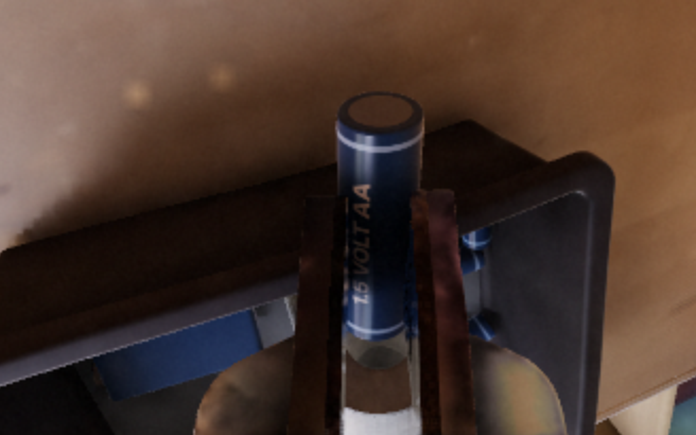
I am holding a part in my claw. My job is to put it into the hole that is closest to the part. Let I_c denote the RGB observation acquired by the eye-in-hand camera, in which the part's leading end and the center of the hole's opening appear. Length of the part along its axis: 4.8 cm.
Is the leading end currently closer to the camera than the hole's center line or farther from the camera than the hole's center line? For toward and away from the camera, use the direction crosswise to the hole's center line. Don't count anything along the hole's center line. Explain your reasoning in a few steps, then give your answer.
Leading end at [374, 316], hole at [378, 333]
Gap along the axis ≈ 13.4 mm
Pushed straight in, it lands at [377, 346]
Its miss has a component of 12.6 px closer to the camera
Scale that way ≈ 4.37 px/mm
Offset = 12.6 / 4.37 = 2.9 mm
Answer: closer

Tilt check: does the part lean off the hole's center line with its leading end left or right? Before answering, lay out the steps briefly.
Leading end at [374, 316]
30 mm back along its center line: [376, 197]
If it were straight, that would be at [365, 227]
The difference has a component of 13.2 px right
At about 5.81 px/mm, that's 13.2 / 5.81 = 2.3 mm
Its tail end leans asin(2.3 / 30) = 4° that way, so its leading end points left
Answer: left

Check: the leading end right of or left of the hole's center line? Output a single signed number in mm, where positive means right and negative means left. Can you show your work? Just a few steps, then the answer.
Leading end at [374, 316], hole at [378, 333]
Gap along the axis ≈ 13.4 mm
Pushed straight in, it lands at [377, 346]
Its miss has a component of 2.4 px left
Scale that way ≈ 4.55 px/mm
Offset = 2.4 / 4.55 = 0.5 mm
Answer: -0.5

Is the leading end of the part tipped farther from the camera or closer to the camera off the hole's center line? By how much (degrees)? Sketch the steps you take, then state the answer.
Leading end at [374, 316]
30 mm back along its center line: [376, 197]
If it were straight, that would be at [365, 227]
The difference has a component of 32.4 px farther from the camera
At about 4.66 px/mm, that's 32.4 / 4.66 = 7.0 mm
Its tail end leans asin(7.0 / 30) = 13° that way, so its leading end points closer to the camera
Answer: closer, 13°
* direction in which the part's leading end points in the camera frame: [-0.01, 0.87, 0.50]
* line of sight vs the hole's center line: 26°
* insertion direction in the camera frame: [0.05, 0.73, 0.69]
